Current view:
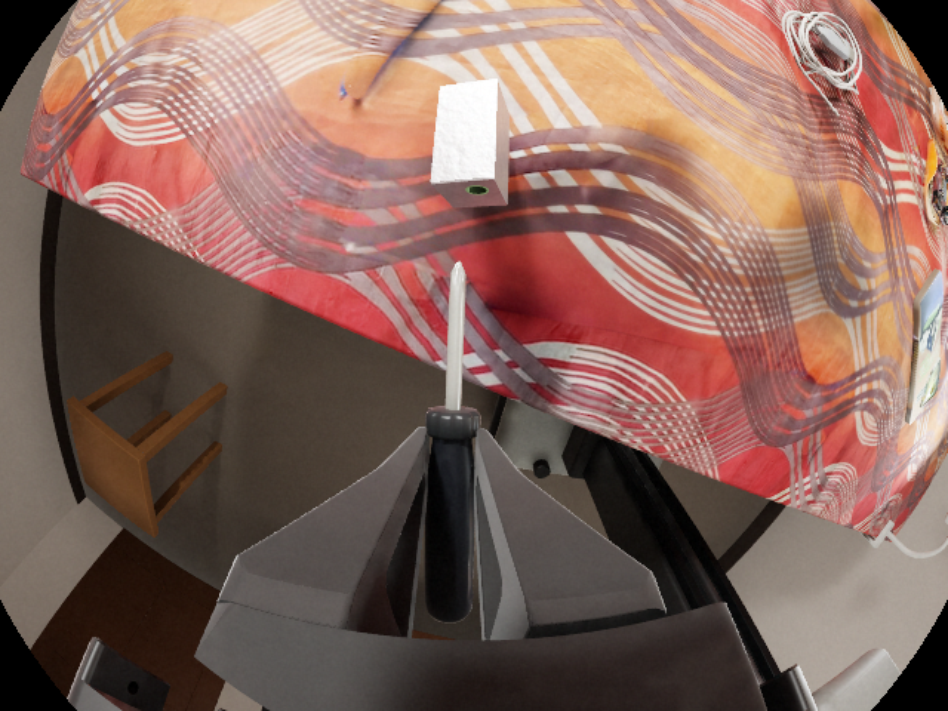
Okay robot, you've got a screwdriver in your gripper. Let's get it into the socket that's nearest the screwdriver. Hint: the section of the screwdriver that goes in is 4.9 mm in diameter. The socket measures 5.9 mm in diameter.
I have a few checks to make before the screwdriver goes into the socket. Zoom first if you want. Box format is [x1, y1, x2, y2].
[350, 150, 550, 350]
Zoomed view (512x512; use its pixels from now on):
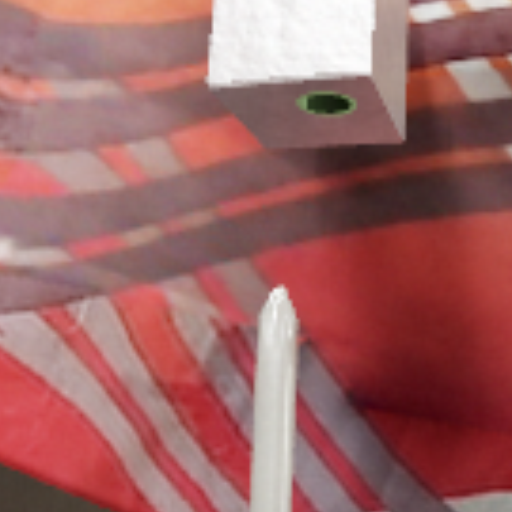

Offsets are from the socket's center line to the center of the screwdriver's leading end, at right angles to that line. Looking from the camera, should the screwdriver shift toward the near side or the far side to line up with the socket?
Near side

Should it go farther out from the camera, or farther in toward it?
Farther in toward the camera, 3.5 mm.

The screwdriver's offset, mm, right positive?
-4.5 mm

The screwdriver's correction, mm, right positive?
4.5 mm

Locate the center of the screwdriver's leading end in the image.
[280, 287]

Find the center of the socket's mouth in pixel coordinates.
[326, 104]

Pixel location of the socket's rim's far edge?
[325, 113]

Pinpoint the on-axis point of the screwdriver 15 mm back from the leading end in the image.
[274, 412]

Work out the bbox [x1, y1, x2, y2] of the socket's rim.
[302, 94, 351, 113]

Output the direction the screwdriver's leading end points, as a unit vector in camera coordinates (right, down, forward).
[0.04, -1.00, -0.04]

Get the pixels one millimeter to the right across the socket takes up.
8.3

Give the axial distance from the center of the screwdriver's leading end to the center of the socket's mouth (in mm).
22.7

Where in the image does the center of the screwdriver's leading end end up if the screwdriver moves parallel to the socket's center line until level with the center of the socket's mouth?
[289, 113]

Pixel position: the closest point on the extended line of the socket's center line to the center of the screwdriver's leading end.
[318, 282]

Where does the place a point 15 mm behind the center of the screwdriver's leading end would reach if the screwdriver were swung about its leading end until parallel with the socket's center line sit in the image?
[273, 412]

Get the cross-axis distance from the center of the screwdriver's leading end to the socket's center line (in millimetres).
5.7
